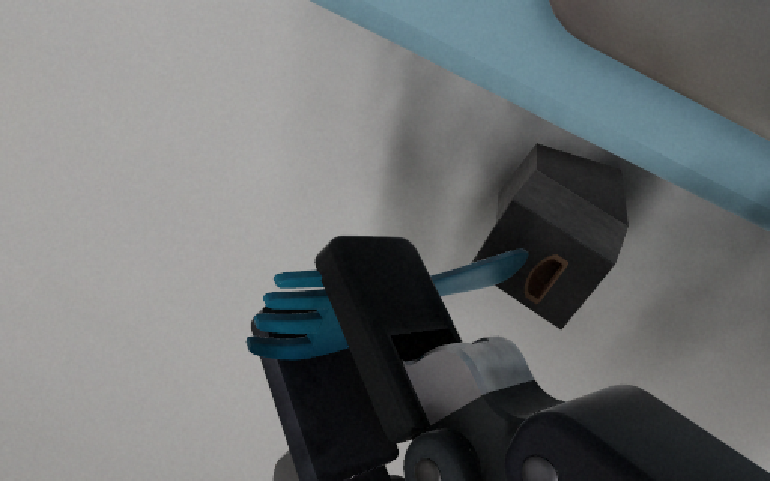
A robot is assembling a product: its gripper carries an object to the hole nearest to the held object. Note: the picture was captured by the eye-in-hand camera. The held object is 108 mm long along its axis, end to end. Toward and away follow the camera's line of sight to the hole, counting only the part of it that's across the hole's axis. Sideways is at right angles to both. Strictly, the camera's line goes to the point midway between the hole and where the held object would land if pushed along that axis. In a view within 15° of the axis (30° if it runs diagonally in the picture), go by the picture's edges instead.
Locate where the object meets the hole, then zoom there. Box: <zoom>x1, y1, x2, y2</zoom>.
<zoom>350, 140, 600, 390</zoom>
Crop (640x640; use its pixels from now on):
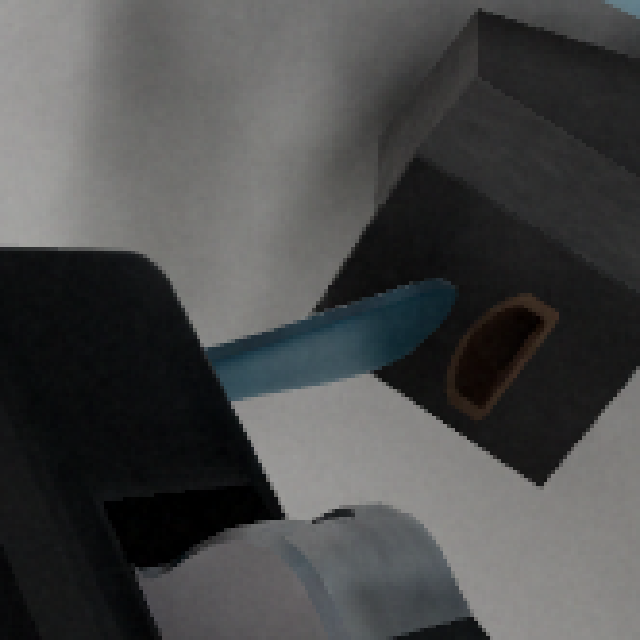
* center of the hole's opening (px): (492, 352)
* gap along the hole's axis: 3 mm
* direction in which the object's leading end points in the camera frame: [0.61, -0.08, 0.79]
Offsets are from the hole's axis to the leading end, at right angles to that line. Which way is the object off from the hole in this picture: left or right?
left
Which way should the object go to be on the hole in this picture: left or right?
right
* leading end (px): (439, 310)
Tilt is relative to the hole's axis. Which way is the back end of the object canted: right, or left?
It's canted left.
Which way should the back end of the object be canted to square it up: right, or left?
It should be canted right.
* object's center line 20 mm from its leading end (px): (362, 328)
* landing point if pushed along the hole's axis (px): (444, 301)
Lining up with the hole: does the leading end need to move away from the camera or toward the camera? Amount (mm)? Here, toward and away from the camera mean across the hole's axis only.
away, 3 mm
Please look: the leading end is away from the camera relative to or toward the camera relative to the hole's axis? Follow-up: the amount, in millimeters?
toward, 3 mm
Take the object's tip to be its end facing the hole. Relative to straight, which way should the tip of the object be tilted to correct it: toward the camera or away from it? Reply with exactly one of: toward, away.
toward
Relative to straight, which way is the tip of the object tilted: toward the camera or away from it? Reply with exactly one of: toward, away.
away
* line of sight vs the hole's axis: 30°
